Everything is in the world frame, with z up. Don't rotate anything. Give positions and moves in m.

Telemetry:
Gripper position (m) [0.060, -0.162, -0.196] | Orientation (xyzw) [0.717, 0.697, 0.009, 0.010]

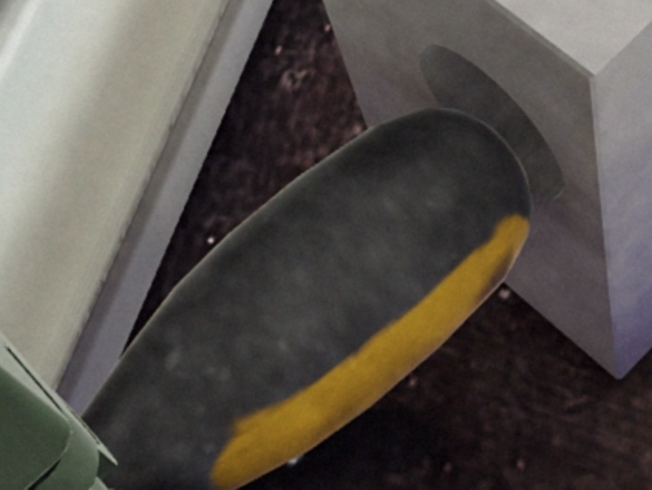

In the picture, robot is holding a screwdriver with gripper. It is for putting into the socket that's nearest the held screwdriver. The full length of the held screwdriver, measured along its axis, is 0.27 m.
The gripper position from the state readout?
[0.060, -0.162, -0.196]
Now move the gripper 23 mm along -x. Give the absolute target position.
[0.037, -0.162, -0.196]
